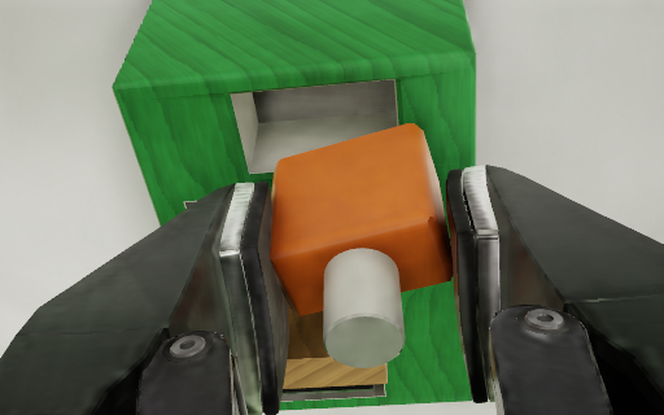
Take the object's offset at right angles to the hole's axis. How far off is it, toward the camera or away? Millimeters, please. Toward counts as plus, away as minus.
-3 mm

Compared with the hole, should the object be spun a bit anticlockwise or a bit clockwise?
clockwise

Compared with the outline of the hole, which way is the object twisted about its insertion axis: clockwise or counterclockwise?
It's twisted counterclockwise.

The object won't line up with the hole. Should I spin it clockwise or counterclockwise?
Spin it 12° clockwise.

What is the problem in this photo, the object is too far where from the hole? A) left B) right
B

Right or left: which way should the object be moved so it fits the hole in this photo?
left

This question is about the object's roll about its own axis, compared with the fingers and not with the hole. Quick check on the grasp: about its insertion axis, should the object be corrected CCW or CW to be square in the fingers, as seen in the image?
CW

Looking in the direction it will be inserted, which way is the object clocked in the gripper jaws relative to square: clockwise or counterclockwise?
Counterclockwise
